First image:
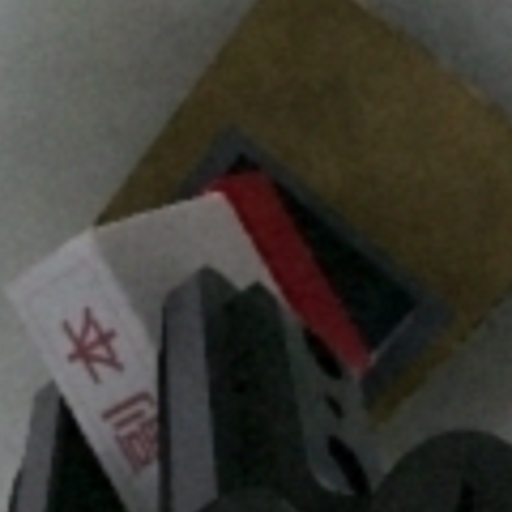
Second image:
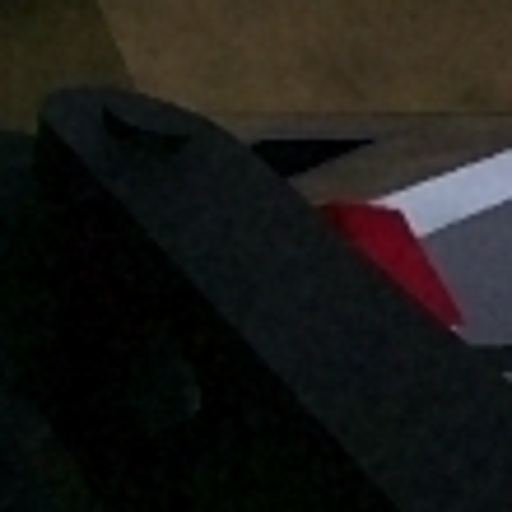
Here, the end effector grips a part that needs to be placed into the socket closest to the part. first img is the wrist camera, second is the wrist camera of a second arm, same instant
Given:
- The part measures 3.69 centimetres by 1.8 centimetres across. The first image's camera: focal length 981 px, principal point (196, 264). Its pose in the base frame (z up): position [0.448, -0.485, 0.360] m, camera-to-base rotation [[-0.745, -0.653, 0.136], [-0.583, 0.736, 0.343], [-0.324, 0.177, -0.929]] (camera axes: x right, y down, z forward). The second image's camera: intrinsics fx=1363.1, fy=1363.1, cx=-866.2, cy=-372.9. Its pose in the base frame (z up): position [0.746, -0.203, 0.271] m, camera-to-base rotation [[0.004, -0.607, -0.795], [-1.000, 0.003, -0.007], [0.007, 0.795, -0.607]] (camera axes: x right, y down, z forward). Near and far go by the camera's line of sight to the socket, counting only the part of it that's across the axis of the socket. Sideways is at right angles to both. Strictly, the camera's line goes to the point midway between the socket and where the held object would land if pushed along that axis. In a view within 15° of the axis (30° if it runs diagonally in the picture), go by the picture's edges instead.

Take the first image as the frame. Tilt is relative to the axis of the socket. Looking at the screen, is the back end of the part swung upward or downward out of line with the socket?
upward

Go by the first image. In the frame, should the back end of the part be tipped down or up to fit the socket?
down

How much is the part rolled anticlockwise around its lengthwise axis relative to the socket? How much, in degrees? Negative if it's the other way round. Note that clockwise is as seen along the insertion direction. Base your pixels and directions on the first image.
-19.4
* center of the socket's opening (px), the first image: (291, 276)
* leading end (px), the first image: (273, 290)
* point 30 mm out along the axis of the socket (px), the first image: (244, 313)
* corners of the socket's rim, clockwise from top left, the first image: (242, 151), (425, 306), (339, 399), (167, 248)
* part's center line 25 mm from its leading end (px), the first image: (227, 319)
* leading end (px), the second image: (276, 230)
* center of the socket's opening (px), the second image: (249, 171)
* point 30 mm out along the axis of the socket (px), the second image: (328, 334)
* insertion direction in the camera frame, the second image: [-0.01, -0.79, 0.61]
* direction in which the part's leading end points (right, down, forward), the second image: [-0.02, -0.77, 0.63]
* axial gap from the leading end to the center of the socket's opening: 11 mm
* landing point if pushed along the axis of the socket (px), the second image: (247, 171)
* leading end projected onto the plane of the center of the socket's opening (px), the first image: (289, 277)

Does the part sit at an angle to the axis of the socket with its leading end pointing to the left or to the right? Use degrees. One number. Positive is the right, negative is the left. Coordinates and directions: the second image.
-1.9

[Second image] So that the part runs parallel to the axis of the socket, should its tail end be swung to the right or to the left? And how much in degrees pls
1.9° left
